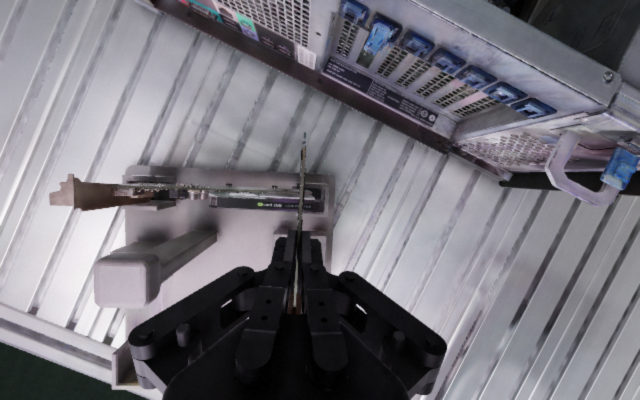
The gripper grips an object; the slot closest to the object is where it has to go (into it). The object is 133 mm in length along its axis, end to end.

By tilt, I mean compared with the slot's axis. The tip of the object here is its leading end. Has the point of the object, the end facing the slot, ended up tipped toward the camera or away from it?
Away from it

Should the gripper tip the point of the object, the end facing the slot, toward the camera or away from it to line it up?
Toward the camera

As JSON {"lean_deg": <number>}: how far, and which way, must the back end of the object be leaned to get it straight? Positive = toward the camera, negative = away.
{"lean_deg": -18}

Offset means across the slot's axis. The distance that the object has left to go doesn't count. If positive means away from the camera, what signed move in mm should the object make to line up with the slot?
+6 mm

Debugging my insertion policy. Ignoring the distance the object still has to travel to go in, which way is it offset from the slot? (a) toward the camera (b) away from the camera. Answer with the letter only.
a

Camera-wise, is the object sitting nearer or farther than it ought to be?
nearer
